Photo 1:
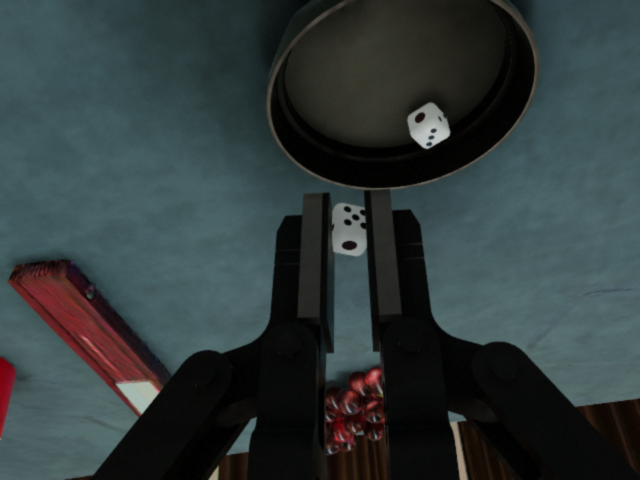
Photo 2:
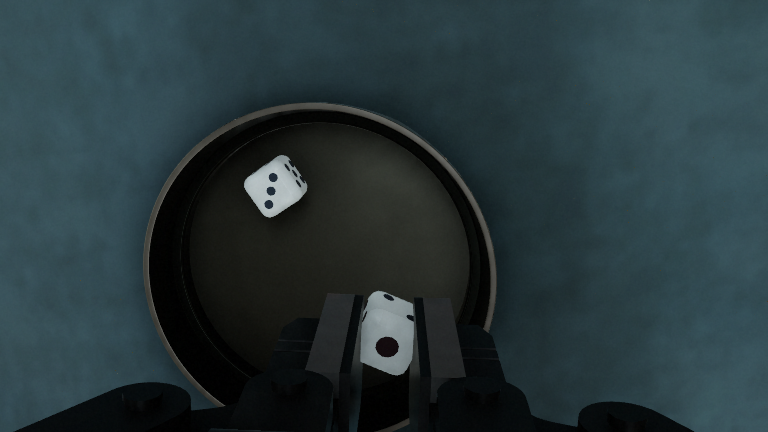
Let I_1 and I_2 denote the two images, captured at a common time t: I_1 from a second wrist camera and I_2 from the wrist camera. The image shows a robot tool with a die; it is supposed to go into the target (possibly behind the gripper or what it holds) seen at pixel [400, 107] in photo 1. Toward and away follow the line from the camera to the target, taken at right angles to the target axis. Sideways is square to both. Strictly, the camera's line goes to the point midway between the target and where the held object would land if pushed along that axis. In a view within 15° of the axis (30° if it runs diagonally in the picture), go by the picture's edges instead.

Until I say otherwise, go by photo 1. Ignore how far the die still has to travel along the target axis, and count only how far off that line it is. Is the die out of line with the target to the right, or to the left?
left

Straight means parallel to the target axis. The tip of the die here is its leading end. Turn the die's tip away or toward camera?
toward

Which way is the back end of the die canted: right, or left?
It's canted left.

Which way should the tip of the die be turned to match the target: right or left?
Left

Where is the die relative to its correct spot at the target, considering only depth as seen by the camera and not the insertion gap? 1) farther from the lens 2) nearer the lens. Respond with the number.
1

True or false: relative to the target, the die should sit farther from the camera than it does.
False
